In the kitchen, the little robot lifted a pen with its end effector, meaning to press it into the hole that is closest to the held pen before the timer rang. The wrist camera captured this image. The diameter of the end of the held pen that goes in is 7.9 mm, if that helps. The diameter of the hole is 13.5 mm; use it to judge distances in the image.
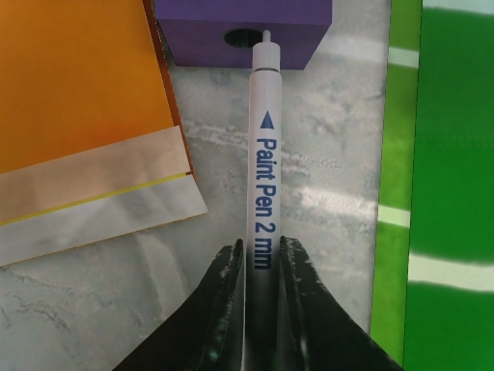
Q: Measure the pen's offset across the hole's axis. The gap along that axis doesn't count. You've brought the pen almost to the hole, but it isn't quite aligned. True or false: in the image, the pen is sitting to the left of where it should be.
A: False
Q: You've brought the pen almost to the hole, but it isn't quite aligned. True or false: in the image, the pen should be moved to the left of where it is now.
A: True
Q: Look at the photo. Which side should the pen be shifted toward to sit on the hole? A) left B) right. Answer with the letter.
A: A
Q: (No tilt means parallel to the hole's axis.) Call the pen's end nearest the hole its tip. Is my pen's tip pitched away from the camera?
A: Yes.
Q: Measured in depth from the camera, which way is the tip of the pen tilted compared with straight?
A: Away from the camera
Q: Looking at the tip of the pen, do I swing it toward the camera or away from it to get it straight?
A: Toward
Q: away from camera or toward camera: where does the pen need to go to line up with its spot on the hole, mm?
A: away from camera, 8.1 mm
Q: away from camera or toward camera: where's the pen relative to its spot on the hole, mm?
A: toward camera, 8.1 mm
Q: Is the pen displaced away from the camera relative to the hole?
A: No
